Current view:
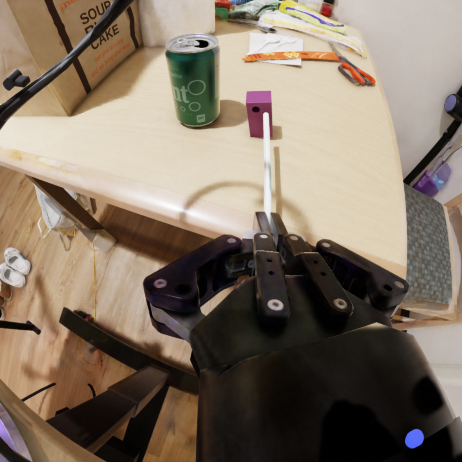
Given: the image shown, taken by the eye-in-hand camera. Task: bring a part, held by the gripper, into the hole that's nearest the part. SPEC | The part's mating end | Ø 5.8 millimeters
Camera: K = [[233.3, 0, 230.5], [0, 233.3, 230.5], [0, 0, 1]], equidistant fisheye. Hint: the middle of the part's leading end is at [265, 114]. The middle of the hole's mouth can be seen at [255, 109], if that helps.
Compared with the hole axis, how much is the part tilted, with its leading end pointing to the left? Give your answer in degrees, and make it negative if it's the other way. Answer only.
1

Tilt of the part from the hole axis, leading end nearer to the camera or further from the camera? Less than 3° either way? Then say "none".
none

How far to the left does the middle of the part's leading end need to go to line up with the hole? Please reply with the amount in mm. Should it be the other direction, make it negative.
10.4

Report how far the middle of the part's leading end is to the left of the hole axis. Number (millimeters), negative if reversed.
-10.4
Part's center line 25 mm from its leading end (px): [266, 130]
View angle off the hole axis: 38°
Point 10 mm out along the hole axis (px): [255, 115]
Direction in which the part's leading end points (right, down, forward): [0.07, -0.92, 0.38]
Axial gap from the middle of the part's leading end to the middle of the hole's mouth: 13.1 mm
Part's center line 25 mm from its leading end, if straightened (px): [266, 130]
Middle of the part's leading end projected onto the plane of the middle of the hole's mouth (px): [265, 107]
